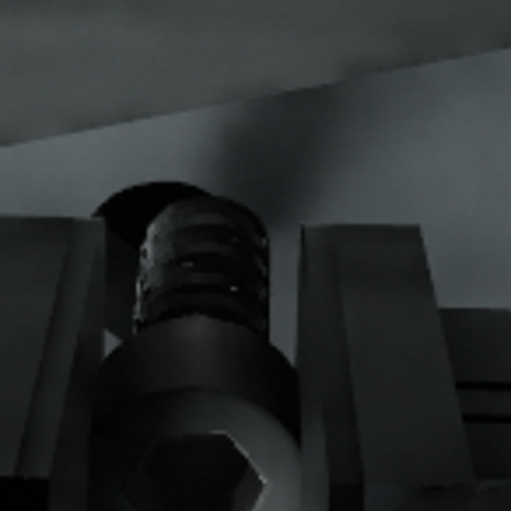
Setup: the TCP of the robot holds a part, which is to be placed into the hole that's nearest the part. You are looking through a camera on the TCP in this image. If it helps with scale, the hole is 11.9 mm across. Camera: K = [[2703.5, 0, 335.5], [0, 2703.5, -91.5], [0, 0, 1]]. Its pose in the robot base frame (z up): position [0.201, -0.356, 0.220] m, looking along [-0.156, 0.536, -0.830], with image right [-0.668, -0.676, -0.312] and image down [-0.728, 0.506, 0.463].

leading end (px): (206, 249)
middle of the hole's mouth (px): (164, 266)
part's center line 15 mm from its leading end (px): (199, 367)
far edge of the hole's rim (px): (153, 351)
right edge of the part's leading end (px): (270, 257)
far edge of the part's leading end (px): (198, 306)
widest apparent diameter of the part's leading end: 129 px
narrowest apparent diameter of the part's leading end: 114 px
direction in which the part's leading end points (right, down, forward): [-0.02, -0.35, 0.94]
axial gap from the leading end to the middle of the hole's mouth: 3.4 mm
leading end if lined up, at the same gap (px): (161, 285)
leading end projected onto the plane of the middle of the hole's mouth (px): (208, 231)

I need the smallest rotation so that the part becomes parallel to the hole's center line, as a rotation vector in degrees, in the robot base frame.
[4, 5, 2]

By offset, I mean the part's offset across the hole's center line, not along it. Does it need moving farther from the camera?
Yes.

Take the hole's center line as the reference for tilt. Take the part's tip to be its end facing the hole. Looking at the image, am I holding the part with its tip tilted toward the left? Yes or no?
Yes

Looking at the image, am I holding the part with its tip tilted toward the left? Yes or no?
Yes

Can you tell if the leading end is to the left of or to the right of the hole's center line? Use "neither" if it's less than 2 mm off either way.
right

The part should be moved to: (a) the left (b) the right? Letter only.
a

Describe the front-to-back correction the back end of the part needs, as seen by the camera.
Leaning toward the camera

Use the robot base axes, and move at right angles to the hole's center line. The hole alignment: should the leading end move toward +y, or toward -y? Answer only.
+y
